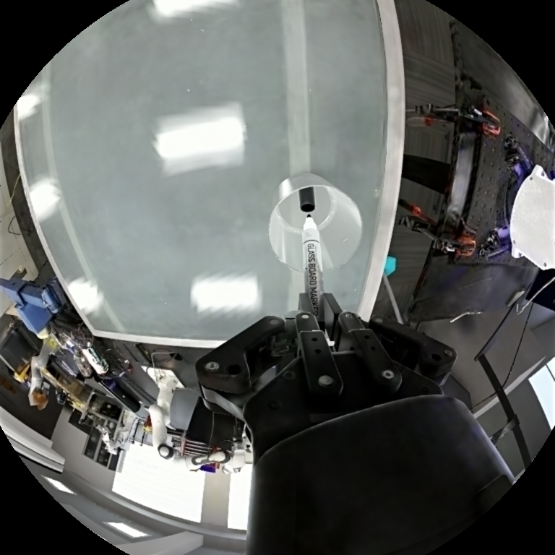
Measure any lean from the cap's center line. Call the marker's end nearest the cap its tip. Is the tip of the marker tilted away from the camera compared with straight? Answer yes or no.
yes

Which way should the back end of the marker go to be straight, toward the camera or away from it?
Away from the camera, by 6°.

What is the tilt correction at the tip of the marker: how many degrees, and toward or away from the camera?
6° toward the camera
